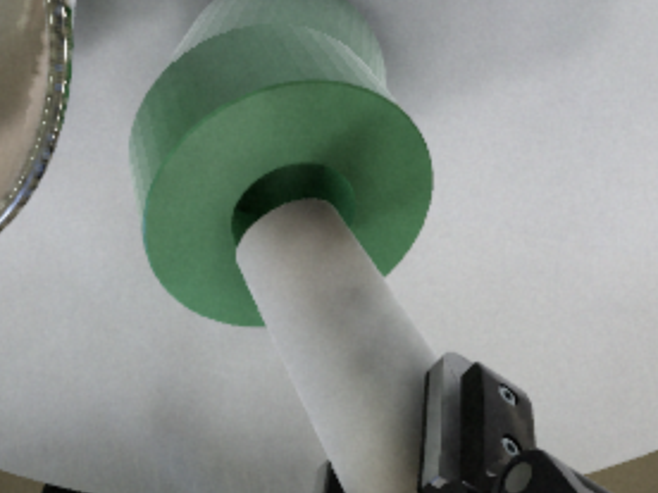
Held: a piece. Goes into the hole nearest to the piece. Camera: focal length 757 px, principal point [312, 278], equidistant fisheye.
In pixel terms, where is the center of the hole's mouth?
[294, 218]
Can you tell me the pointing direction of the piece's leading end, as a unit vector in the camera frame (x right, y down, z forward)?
[-0.44, -0.77, 0.47]
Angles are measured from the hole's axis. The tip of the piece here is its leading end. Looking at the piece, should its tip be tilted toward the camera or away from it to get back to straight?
away
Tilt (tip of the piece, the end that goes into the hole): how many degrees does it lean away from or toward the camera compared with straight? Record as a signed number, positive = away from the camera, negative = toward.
-17°
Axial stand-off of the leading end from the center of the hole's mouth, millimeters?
6.2 mm
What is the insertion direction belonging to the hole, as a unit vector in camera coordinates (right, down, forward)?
[-0.29, -0.64, 0.71]
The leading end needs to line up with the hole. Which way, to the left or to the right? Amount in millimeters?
3.8 mm right
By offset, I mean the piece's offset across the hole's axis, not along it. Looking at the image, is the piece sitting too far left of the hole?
Yes
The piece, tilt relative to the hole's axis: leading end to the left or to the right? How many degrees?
5° left
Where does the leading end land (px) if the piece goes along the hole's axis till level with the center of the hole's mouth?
[280, 222]
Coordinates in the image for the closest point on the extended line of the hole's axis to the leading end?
[301, 232]
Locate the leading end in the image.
[286, 236]
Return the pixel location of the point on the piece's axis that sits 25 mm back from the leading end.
[331, 313]
